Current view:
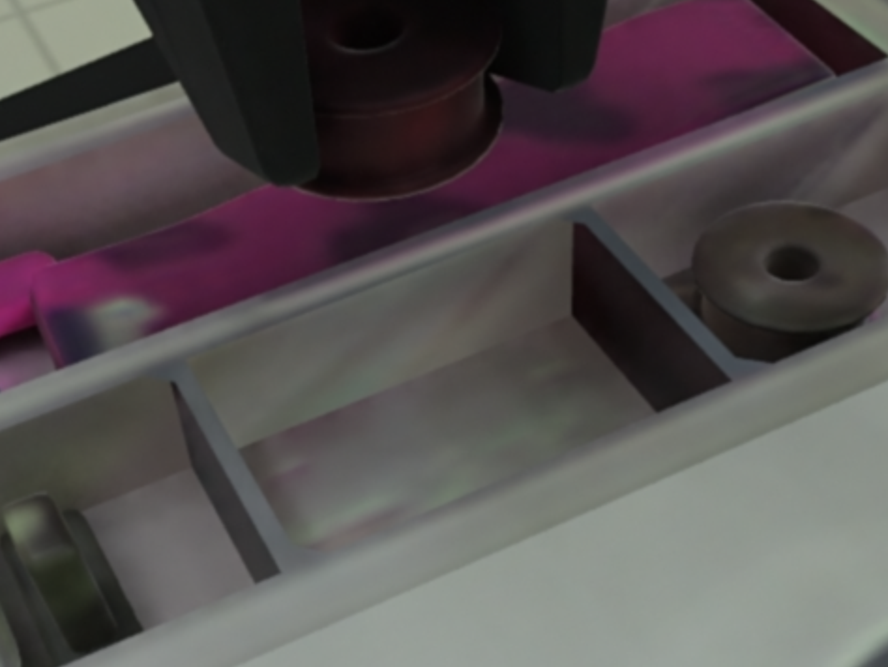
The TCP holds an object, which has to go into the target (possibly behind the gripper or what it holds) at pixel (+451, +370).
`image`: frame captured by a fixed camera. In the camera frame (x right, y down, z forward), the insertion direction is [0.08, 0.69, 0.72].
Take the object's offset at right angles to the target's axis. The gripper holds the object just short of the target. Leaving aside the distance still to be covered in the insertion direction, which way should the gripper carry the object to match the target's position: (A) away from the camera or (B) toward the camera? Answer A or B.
A

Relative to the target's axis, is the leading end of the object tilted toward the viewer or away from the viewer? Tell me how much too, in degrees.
0°

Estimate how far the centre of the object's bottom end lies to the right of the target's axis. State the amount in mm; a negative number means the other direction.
-4.9

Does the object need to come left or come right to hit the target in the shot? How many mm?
Right, 4.9 mm

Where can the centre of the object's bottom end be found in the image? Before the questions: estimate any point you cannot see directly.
(374, 118)

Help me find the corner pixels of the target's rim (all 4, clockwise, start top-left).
(184, 359), (573, 210), (734, 381), (302, 565)

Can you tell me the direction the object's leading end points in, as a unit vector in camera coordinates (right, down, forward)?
[0.08, 0.68, 0.73]

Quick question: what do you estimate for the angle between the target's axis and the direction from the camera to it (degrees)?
45°

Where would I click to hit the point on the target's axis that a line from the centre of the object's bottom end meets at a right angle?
(433, 93)

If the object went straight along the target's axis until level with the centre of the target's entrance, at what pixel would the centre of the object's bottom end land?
(401, 394)

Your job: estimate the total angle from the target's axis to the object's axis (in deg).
0°
